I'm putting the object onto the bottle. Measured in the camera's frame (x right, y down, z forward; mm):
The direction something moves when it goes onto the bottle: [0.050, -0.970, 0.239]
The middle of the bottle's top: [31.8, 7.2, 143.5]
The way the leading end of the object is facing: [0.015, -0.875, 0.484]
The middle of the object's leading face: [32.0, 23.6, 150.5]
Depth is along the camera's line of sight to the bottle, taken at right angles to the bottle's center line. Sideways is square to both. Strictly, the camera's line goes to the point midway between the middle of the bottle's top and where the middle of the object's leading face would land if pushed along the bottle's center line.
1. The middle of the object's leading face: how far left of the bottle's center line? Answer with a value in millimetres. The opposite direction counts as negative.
1.3
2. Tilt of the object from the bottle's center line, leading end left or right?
left
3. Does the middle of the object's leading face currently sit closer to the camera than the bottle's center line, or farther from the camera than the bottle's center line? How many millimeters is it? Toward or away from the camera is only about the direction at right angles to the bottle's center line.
10.7 mm farther
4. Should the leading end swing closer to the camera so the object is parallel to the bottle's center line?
yes
